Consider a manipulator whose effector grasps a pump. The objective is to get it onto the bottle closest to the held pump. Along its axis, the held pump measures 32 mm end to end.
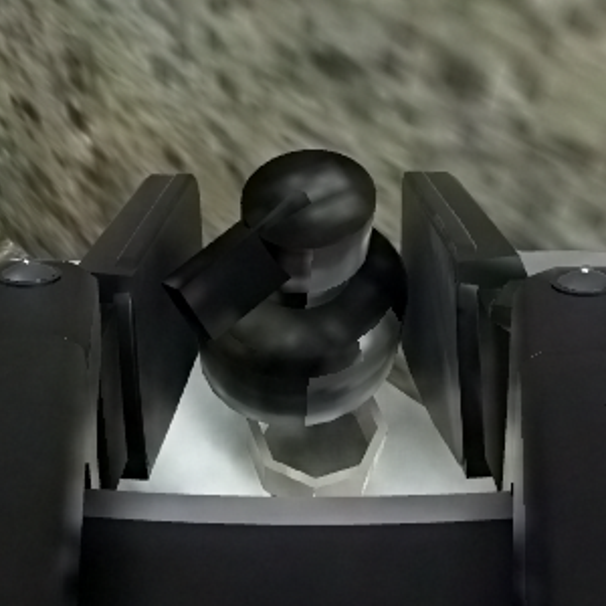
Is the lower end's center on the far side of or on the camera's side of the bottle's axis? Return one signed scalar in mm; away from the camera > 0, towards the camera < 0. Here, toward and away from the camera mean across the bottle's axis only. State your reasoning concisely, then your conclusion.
Lower end at (298,344), bottle at (317,424)
Gap along the axis ≈ 19.1 mm
Pushed straight on, it lands at (292,411)
Its miss has a component of 9.8 px away from the camera
Scale that way ≈ 6.15 px/mm
Offset = 9.8 / 6.15 = 1.6 mm
=> 1.6

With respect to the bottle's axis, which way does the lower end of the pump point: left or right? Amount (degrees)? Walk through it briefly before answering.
Lower end at (298,344)
30 mm back along its center line: (308,197)
If it were straight, that would be at (313,196)
The difference has a component of 5.2 px left
At about 9.66 px/mm, that's 5.2 / 9.66 = 0.5 mm
Its top leans asin(0.5 / 30) = 1° that way, so its lower end points right
=> Right, 1 degree

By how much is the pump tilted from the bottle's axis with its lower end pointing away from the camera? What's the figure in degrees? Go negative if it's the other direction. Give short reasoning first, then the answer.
If it were straight, the pump would be seen about 31° from end-on
It's seen about 31° from end-on
Its top leans 31 - 31 = 0°
=> 0
